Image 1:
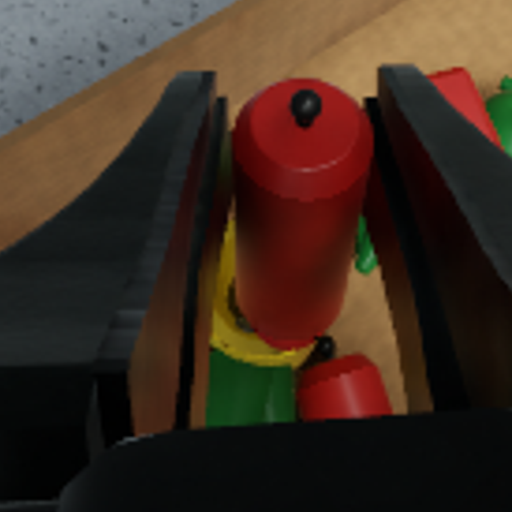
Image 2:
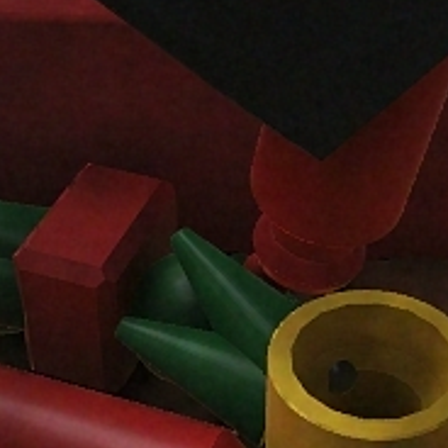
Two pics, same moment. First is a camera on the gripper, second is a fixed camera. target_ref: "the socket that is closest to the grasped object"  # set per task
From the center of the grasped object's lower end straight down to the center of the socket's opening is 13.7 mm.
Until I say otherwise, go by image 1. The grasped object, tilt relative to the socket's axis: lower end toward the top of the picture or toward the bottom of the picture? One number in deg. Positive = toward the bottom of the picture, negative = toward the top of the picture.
12
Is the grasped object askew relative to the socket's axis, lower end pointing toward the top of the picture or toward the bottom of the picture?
down
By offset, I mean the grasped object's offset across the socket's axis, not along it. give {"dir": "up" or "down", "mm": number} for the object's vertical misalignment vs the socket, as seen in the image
{"dir": "down", "mm": 8}
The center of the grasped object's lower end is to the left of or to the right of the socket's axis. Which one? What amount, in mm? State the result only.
3 mm right
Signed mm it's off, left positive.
-3 mm
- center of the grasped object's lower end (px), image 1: x=287, y=314
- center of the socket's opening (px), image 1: x=263, y=281
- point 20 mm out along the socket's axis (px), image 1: x=266, y=253
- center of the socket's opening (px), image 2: x=373, y=358
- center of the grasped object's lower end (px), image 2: x=305, y=256
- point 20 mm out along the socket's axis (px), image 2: x=386, y=221
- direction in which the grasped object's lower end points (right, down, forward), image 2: [-0.17, 0.67, 0.73]
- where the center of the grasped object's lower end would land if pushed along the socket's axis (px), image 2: x=301, y=346
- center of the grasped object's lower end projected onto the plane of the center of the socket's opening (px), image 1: x=284, y=329
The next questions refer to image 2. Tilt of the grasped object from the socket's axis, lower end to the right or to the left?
left
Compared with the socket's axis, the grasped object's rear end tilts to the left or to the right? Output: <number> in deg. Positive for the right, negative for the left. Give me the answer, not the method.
11
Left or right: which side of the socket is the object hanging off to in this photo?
left
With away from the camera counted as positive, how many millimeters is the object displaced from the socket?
1 mm
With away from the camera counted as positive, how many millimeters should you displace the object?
-1 mm
